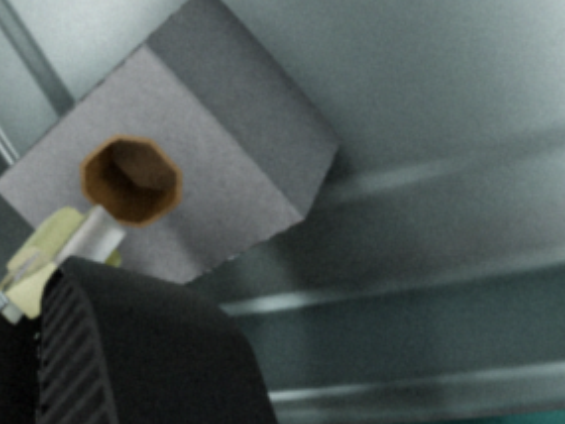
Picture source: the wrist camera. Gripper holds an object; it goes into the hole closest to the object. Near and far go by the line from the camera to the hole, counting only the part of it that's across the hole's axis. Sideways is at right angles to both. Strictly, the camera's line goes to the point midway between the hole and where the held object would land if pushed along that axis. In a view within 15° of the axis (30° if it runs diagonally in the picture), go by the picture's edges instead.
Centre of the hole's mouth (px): (129, 182)

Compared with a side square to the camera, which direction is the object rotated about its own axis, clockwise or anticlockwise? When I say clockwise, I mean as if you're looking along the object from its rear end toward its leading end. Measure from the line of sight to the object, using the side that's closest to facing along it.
Clockwise

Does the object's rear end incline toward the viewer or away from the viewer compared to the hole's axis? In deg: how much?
5° away

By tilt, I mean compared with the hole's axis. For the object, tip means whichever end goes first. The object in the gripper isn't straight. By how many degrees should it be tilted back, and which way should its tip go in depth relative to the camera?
5°, tip away from the camera
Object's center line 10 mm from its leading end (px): (55, 274)
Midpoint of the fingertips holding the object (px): (92, 290)
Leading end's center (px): (86, 234)
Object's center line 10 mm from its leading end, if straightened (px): (57, 271)
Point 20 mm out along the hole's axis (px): (75, 249)
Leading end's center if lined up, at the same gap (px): (90, 230)
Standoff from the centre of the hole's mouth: 14.6 mm
